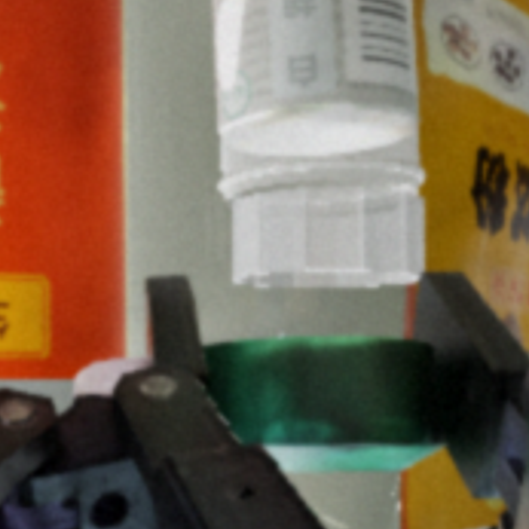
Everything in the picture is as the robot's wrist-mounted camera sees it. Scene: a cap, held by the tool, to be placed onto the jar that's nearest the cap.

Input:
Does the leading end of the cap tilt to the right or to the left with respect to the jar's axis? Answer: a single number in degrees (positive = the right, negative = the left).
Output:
-1
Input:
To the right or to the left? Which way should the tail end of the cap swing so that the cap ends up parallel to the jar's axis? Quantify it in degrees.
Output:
1° left
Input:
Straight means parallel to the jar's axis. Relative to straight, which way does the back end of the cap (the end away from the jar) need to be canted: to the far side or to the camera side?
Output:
Far side
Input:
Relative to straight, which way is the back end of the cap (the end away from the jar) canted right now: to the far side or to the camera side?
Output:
Camera side
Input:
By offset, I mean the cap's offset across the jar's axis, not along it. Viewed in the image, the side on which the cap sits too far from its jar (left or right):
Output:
Left
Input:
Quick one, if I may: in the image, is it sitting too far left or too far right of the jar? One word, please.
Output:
left
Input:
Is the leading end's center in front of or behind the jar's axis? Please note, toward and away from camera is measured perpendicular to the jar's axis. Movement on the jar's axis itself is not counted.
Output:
in front
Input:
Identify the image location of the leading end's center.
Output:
[305, 349]
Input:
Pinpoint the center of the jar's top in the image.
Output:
[324, 280]
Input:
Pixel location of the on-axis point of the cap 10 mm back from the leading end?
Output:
[308, 410]
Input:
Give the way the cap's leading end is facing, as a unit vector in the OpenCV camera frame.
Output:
[0.00, -0.98, 0.17]
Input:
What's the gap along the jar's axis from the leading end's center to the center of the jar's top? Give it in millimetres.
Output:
13.7 mm
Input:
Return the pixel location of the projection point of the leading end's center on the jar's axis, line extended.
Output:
[326, 352]
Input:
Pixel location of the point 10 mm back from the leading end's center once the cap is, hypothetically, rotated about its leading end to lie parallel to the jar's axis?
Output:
[306, 410]
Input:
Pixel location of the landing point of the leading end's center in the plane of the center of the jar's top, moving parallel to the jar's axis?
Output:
[303, 268]
